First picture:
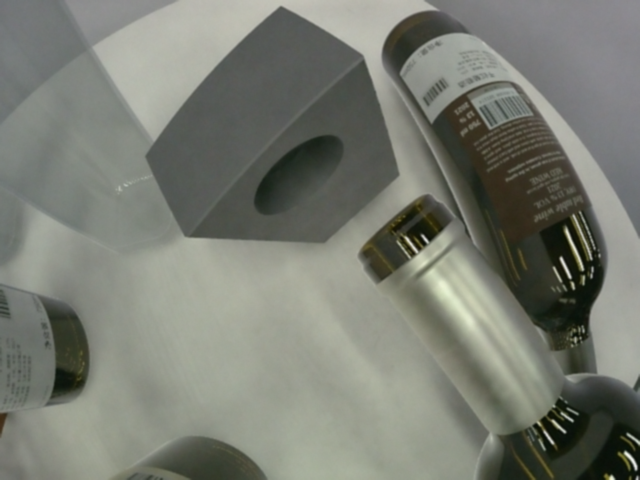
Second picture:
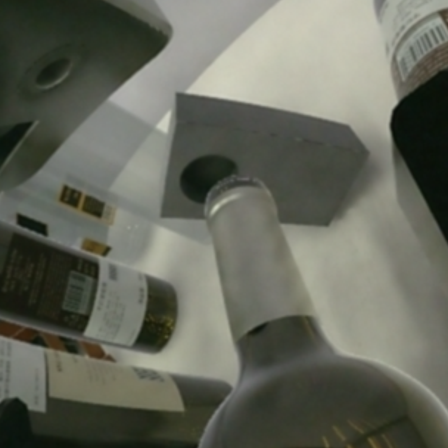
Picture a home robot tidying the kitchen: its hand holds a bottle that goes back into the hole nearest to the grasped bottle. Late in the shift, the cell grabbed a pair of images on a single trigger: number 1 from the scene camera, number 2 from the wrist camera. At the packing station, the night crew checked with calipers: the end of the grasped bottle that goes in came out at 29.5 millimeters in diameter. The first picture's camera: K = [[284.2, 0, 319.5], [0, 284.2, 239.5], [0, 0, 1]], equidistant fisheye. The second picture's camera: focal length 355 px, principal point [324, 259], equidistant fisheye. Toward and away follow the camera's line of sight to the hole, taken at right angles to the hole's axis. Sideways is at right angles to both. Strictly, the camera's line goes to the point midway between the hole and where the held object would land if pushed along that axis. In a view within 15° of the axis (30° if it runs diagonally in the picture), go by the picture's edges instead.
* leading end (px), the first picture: [392, 223]
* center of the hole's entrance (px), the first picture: [301, 177]
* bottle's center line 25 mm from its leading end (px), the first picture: [449, 294]
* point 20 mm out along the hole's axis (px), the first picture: [347, 231]
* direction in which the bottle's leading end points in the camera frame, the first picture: [-0.61, -0.76, 0.21]
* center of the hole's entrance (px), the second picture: [210, 180]
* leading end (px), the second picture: [236, 198]
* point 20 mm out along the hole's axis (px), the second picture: [214, 207]
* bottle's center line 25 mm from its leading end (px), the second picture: [248, 241]
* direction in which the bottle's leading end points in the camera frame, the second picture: [-0.34, -0.76, 0.55]
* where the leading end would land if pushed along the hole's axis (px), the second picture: [228, 165]
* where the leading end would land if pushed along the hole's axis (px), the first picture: [334, 160]

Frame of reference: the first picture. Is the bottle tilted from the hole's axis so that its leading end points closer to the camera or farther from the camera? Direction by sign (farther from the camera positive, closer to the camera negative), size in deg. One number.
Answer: -1

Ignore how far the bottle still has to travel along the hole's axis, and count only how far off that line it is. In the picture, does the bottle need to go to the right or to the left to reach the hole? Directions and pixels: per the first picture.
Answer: It needs to go to the left.

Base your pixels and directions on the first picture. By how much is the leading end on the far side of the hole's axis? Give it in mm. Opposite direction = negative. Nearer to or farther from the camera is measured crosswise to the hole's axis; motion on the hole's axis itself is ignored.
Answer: 6.1

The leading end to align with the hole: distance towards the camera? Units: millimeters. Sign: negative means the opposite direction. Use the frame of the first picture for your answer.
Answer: 6.1
